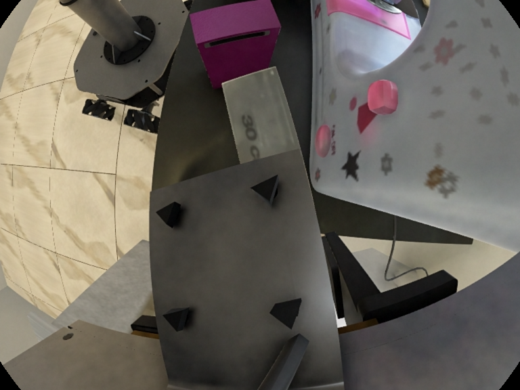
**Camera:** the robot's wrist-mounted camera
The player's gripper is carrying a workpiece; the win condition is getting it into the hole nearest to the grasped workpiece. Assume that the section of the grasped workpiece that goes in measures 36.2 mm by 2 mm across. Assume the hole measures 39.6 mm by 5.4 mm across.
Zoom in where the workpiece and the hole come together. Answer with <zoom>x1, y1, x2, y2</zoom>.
<zoom>170, 10, 350, 190</zoom>
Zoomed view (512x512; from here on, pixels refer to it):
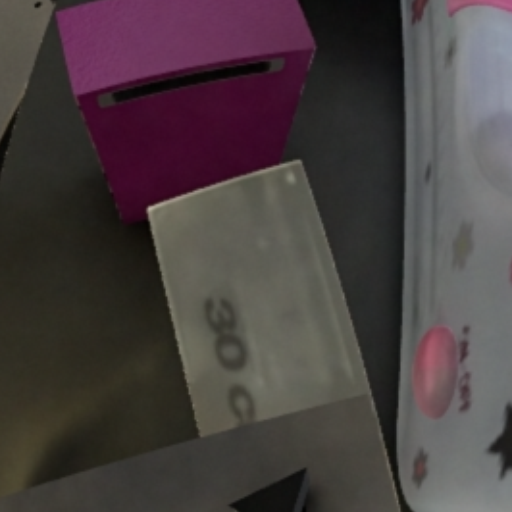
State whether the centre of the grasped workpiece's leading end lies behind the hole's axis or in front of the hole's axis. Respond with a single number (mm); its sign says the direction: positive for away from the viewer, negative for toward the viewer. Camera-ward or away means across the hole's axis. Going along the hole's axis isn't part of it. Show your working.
Leading end at (222, 183), hole at (191, 79)
Gap along the axis ≈ 32.4 mm
Pushed straight in, it lands at (189, 72)
Its miss has a component of 8.1 px toward the viewer
Scale that way ≈ 2.09 px/mm
Offset = 8.1 / 2.09 = 3.9 mm
So: -3.9
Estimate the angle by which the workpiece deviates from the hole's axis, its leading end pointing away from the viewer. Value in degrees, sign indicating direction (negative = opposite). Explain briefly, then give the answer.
If it were straight, the workpiece would be seen about 67° from end-on
It's seen about 60° from end-on
Its tail end leans 67 - 60 = 7° toward the viewer, so its leading end points away from the viewer
So: 7
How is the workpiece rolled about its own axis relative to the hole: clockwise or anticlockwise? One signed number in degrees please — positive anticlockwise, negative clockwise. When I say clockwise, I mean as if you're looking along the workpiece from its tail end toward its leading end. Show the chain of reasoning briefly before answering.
Across its leading end, its midline runs from (147, 208) to (300, 160)
Matched to the hole, that would run from (142, 200) to (300, 169)
So it's rolled about 14° anticlockwise
So: 14
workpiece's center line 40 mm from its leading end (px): (266, 344)
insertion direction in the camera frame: [-0.26, -0.95, -0.16]
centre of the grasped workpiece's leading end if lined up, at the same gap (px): (224, 188)
